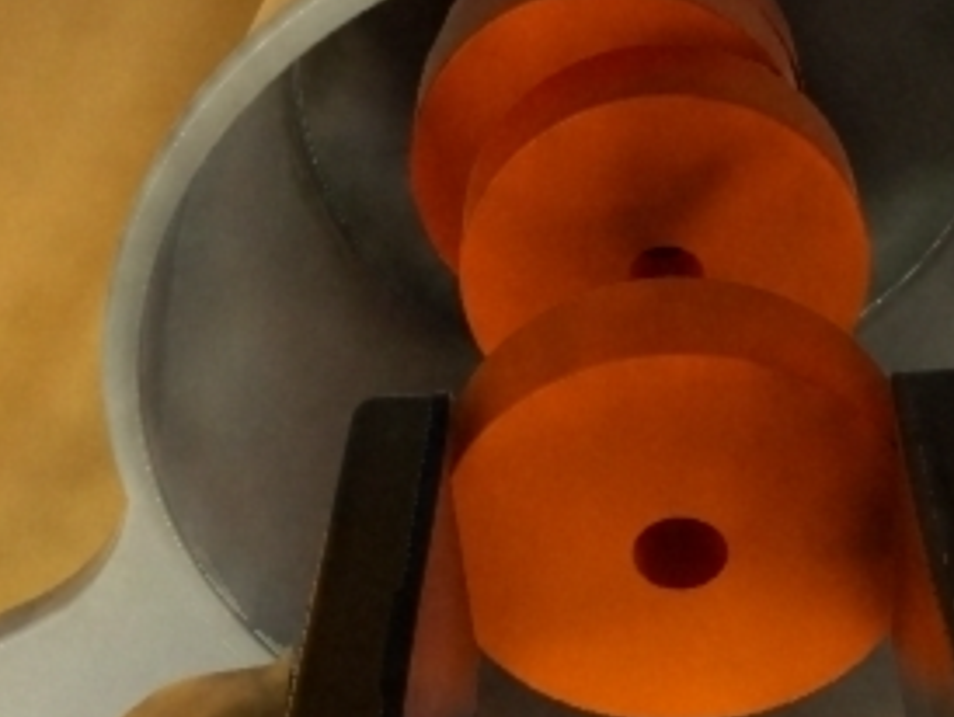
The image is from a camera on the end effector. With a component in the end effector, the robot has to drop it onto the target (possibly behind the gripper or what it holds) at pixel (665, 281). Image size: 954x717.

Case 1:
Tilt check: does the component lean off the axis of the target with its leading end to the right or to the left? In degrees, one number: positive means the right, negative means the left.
2
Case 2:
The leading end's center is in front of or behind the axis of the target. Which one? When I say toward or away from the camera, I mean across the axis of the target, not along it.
Behind
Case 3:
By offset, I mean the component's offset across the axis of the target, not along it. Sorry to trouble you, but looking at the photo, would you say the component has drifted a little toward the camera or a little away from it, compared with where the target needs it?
away
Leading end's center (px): (677, 470)
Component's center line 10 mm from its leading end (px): (680, 554)
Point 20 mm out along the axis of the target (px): (676, 415)
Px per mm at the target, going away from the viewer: 9.6
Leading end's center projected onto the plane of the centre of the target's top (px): (664, 300)
